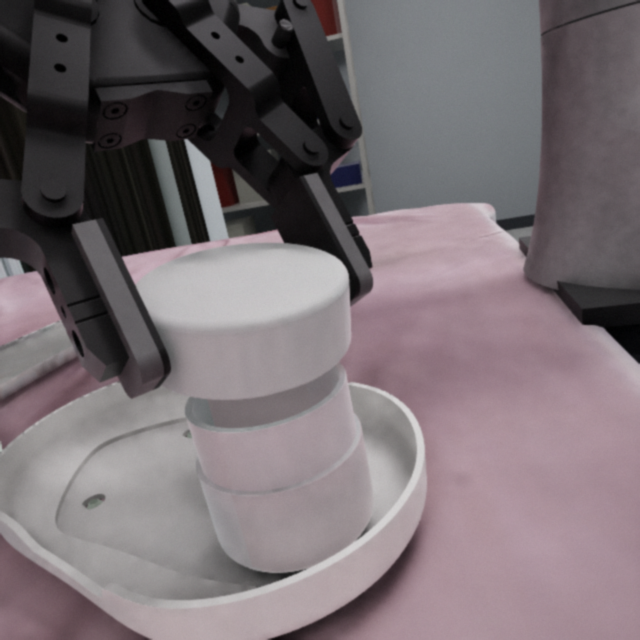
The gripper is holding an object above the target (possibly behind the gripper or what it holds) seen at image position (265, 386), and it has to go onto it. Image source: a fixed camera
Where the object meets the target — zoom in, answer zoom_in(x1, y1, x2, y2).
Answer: zoom_in(70, 200, 460, 590)
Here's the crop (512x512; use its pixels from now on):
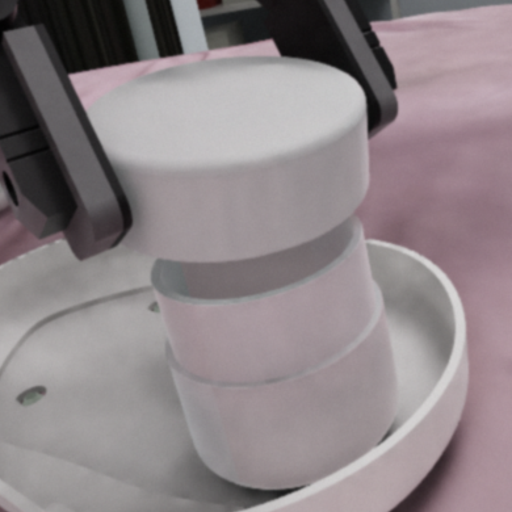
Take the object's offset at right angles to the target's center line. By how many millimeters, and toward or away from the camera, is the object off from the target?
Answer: 2 mm away from the camera.
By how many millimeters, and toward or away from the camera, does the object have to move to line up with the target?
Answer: 2 mm toward the camera.
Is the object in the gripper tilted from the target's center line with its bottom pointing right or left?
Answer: left
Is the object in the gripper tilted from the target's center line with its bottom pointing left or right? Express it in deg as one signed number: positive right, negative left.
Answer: -5.2
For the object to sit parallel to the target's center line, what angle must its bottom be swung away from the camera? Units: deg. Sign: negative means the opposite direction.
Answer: -8.9
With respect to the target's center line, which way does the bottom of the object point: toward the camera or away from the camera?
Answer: away
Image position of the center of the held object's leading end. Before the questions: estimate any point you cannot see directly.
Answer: (235, 184)
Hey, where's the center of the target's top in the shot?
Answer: (256, 244)
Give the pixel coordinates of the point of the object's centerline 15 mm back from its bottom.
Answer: (226, 118)
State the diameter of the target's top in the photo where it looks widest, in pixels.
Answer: 218 px
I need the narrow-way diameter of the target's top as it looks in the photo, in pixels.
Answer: 93 px
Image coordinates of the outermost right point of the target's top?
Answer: (360, 218)
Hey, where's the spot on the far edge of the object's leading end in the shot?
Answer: (224, 131)
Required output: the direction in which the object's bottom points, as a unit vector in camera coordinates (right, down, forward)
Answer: [0.06, 0.89, 0.45]
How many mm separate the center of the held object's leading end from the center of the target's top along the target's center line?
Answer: 13 mm
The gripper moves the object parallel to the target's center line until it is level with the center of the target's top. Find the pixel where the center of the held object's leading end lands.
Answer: (249, 242)
